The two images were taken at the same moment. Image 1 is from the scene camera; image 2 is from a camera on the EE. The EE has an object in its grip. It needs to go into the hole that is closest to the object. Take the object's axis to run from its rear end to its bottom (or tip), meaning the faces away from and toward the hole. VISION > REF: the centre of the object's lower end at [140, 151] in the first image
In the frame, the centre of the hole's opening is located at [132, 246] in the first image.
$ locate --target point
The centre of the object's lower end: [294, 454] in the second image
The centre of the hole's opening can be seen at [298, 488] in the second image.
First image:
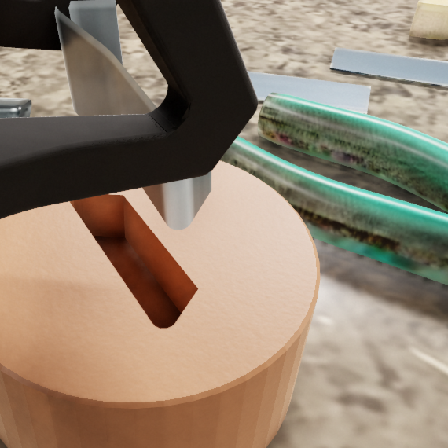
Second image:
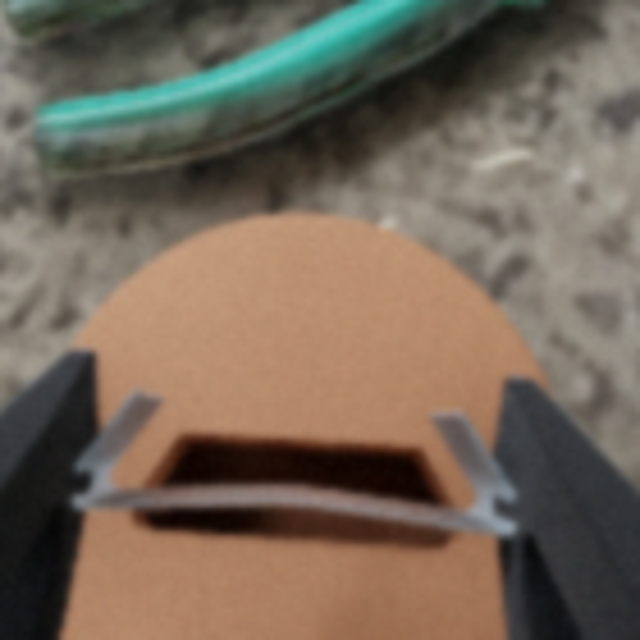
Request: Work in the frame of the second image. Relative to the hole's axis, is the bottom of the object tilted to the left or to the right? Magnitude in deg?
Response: Left, 1 deg

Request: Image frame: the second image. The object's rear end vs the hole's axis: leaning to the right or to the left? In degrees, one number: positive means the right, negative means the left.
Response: +1

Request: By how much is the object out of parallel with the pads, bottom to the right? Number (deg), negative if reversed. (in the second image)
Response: 0

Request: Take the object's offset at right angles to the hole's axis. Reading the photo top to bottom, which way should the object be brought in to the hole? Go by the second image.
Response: Toward the bottom

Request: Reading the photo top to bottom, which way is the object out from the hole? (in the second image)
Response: Toward the top

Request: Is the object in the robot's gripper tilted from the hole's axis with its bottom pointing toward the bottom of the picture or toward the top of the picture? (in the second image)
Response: Up

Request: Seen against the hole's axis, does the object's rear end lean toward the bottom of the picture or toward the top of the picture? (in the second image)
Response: Down
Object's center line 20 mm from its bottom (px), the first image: [131, 62]
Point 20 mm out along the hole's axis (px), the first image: [130, 175]
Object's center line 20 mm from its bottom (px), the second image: [294, 459]
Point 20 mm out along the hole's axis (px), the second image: [295, 480]
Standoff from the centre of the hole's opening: 0.0249 m
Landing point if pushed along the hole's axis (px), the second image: [297, 468]
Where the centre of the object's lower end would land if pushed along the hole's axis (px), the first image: [142, 242]

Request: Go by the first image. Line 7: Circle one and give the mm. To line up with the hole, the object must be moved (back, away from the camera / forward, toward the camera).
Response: Forward, toward the camera, 1.3 mm
